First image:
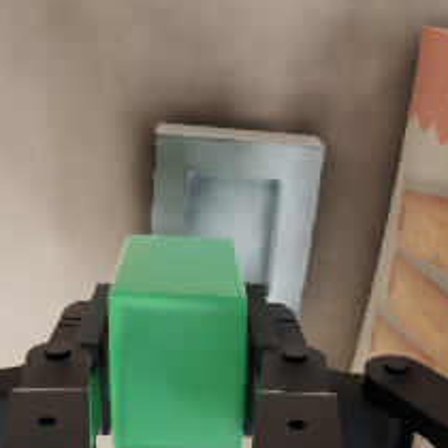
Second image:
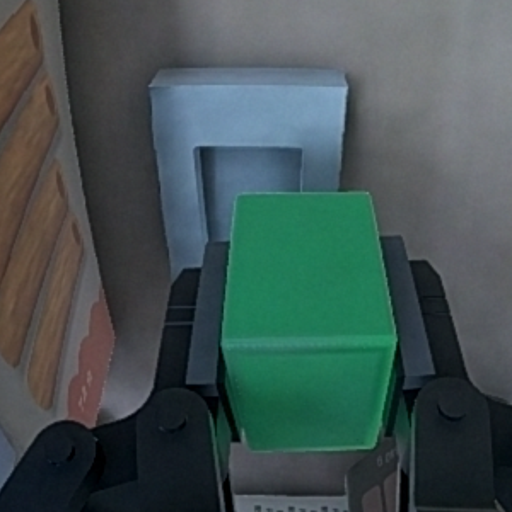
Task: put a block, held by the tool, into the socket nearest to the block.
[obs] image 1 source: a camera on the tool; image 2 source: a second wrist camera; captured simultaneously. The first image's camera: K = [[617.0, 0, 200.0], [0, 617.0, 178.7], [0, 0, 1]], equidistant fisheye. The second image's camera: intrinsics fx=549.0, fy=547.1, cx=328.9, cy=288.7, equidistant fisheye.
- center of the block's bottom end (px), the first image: (180, 305)
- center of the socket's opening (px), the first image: (230, 237)
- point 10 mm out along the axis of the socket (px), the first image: (232, 250)
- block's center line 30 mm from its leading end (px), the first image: (178, 359)
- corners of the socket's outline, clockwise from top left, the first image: (187, 171), (286, 178), (269, 298), (177, 292)
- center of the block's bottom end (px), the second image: (303, 257)
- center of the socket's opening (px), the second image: (249, 209)
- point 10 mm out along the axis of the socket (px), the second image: (247, 229)
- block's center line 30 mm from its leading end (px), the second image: (308, 364)
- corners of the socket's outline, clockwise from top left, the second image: (193, 146), (304, 146), (298, 265), (202, 264)
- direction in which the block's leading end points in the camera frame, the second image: [-0.06, -0.73, 0.68]
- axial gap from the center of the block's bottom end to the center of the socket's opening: 31.3 mm
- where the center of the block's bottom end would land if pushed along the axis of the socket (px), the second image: (300, 187)
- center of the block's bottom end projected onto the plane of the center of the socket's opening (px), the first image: (182, 255)

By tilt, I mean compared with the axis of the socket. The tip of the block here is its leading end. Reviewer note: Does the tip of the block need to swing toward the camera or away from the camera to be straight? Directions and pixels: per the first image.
The tip needs to swing 5.5° toward the camera.

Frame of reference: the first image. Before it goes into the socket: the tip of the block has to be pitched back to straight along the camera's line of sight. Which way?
Toward the lens

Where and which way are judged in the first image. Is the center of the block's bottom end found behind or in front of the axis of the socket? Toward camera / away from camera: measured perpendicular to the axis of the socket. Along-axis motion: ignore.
behind

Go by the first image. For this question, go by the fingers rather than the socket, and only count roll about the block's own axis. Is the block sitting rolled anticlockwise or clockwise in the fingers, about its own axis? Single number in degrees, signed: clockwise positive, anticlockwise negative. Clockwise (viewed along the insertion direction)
0.9

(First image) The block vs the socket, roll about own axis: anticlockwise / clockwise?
anticlockwise

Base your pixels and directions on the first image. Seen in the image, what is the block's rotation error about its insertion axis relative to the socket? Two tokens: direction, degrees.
anticlockwise 2.9

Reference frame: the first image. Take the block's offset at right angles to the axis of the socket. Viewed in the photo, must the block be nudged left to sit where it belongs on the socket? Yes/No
No

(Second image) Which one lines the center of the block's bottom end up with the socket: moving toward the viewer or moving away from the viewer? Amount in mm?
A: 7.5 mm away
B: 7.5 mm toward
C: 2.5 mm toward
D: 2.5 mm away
A

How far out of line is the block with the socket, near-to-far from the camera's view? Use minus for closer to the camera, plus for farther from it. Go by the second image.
-7.5 mm
